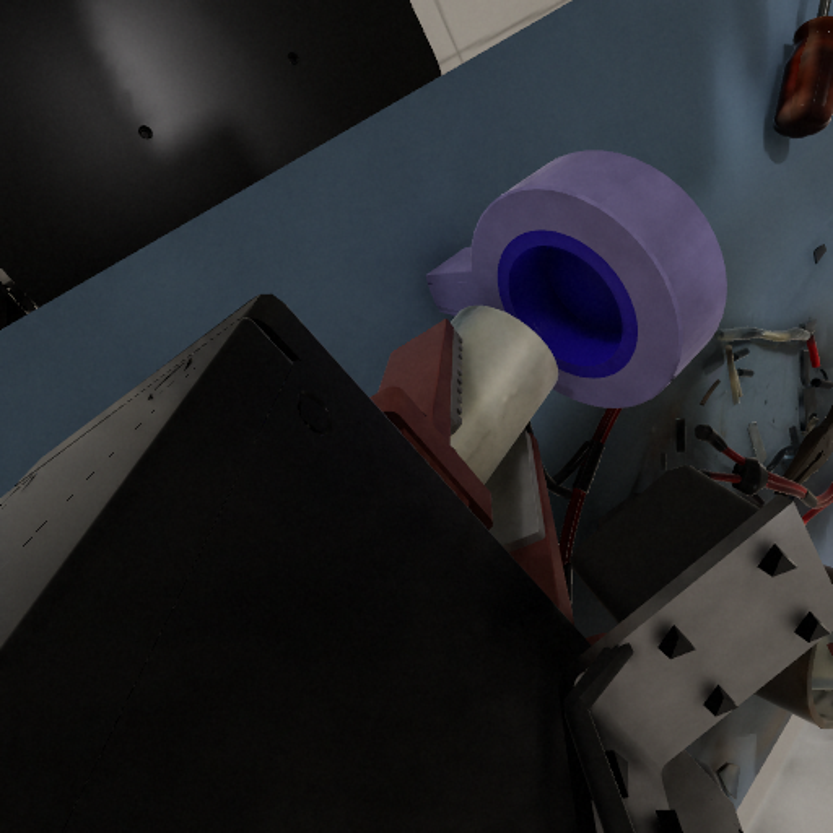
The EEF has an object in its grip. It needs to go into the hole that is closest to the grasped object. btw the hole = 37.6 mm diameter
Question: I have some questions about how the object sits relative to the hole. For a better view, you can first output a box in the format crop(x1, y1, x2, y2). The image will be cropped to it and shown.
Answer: crop(370, 150, 650, 430)
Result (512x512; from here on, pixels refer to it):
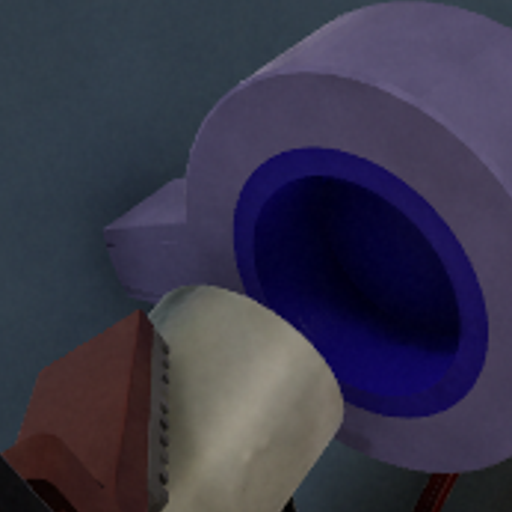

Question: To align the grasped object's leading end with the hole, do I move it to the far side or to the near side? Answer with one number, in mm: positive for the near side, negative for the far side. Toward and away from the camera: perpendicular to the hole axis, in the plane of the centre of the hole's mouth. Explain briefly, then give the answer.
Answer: Leading end at (247, 365), hole at (349, 291)
Gap along the axis ≈ 9.1 mm
Pushed straight in, it lands at (283, 335)
Its miss has a component of 78.5 px to the far side
Scale that way ≈ 3.93 px/mm
Offset = 78.5 / 3.93 = 20.0 mm
So: +20.0

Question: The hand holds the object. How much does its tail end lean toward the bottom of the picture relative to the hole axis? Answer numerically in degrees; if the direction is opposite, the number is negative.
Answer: +11
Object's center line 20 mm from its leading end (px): (180, 454)
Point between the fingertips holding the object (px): (177, 458)
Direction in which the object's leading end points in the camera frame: [0.59, -0.74, 0.32]
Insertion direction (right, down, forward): [0.72, -0.60, 0.37]
